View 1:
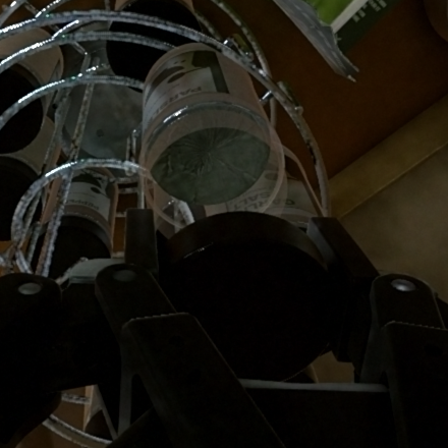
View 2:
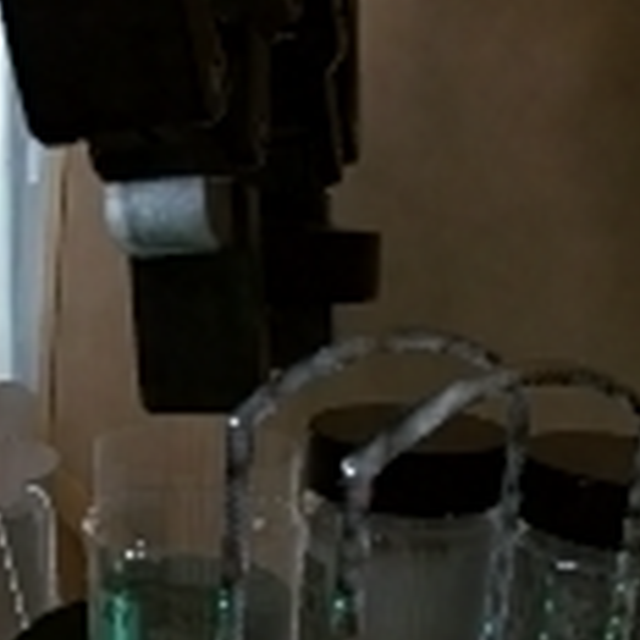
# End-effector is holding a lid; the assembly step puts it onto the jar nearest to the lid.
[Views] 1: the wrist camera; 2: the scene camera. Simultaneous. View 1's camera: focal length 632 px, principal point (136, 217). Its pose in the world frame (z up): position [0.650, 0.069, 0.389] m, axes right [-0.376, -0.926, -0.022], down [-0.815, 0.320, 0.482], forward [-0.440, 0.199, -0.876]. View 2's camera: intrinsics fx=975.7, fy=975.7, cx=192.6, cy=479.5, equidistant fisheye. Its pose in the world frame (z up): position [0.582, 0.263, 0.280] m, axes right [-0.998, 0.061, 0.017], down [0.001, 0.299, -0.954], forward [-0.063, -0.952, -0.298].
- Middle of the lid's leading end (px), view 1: (235, 289)
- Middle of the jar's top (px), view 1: (211, 172)
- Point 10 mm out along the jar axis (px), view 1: (214, 187)
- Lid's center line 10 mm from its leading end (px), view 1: (240, 314)
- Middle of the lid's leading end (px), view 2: (260, 290)
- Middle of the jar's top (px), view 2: (195, 514)
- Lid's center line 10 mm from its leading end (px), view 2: (263, 237)
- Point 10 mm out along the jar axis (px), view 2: (196, 465)
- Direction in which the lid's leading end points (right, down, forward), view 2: [-0.03, 0.95, 0.30]
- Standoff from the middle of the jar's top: 44.6 mm
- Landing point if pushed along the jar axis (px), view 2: (253, 516)
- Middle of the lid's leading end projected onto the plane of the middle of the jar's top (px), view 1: (218, 205)
